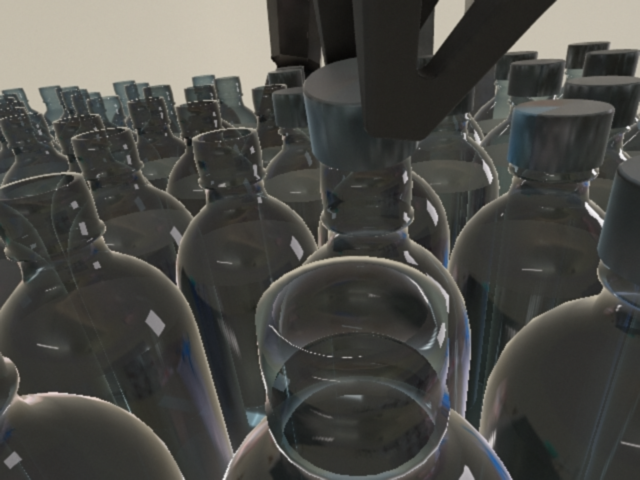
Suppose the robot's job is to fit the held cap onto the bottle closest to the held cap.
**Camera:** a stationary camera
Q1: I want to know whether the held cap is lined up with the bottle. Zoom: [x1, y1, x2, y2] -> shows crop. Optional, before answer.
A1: [240, 50, 440, 250]
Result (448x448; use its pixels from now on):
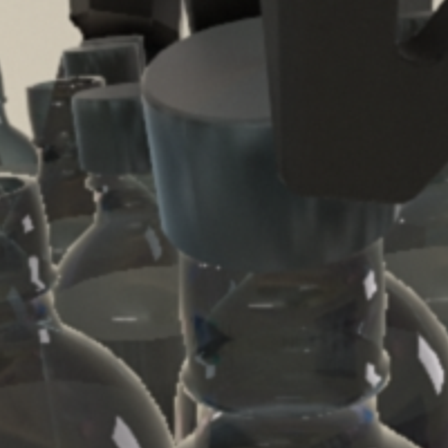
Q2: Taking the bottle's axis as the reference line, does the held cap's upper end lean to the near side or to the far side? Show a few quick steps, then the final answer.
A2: If it were straight, the held cap would be seen about 76° from end-on
It's seen about 60° from end-on
Its upper end leans 76 - 60 = 16° to the near side, so its leading end points to the far side
So: near side
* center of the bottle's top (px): [279, 242]
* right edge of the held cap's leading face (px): [400, 195]
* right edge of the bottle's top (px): [383, 235]
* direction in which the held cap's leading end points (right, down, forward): [0.13, 0.73, 0.67]
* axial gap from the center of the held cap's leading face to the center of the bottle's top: 4.6 mm
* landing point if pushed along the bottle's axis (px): [280, 243]
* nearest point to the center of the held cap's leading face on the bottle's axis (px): [277, 204]
